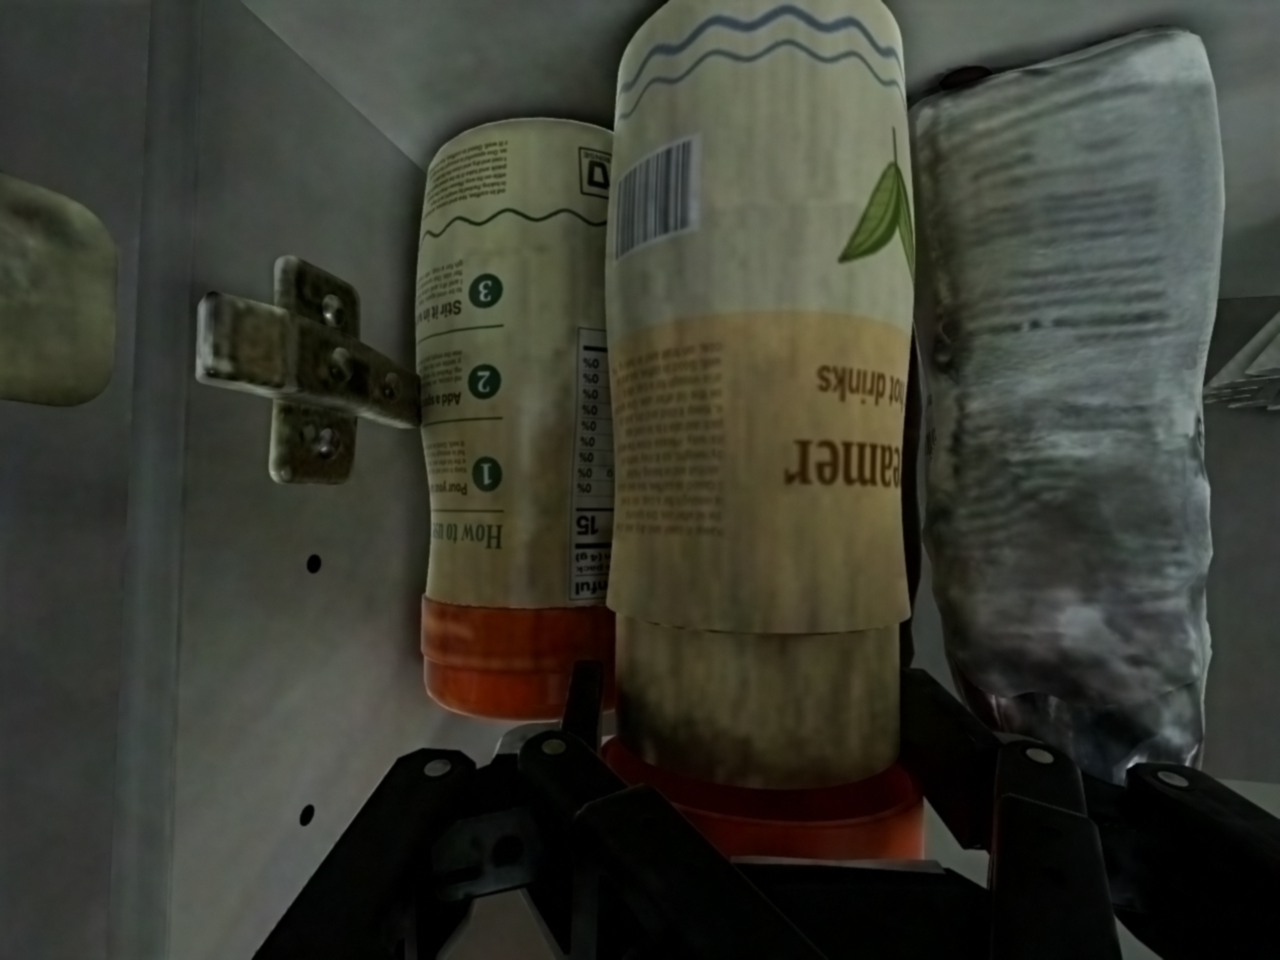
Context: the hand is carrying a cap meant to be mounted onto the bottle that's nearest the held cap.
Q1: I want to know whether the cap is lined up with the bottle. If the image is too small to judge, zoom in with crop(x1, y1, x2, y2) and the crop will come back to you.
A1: crop(480, 420, 1020, 960)
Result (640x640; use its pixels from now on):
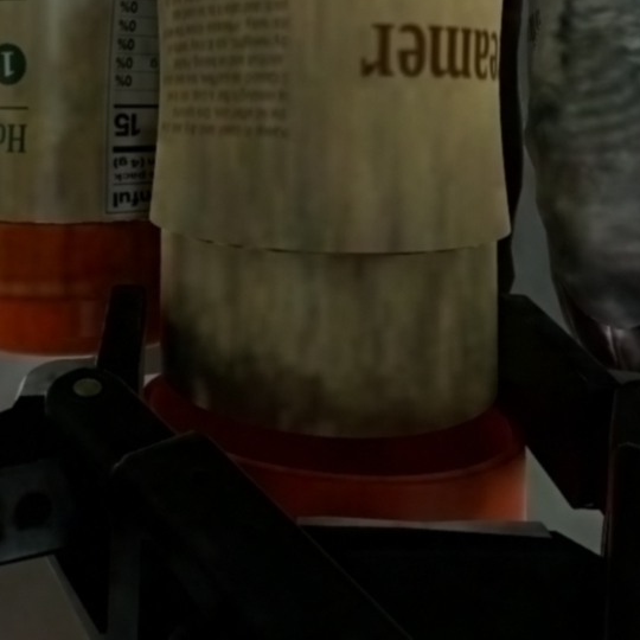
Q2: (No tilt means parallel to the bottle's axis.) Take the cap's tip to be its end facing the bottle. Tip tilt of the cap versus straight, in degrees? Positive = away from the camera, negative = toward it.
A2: +5°
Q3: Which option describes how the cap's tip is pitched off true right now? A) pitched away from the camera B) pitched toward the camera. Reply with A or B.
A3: A
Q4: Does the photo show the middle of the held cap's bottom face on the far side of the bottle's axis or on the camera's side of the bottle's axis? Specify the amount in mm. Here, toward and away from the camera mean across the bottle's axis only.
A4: camera's side, 6.4 mm
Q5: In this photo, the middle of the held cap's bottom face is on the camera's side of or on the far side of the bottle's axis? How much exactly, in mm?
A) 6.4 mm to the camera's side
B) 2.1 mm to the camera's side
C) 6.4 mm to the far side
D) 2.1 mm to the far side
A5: A
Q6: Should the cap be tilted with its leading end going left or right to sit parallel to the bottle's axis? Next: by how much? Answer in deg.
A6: left, 1 degree
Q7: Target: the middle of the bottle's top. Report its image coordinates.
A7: (323, 364)
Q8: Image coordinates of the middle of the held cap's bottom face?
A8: (323, 401)
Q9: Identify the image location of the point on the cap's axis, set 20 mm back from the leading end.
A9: (321, 507)
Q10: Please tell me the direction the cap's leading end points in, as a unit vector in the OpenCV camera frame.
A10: [0.04, -0.99, 0.12]
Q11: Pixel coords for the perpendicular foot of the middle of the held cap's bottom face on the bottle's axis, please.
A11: (324, 389)
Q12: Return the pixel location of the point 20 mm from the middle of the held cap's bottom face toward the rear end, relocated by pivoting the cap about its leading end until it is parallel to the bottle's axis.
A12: (323, 503)
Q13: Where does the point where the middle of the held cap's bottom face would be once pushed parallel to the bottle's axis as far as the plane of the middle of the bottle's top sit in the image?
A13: (323, 375)
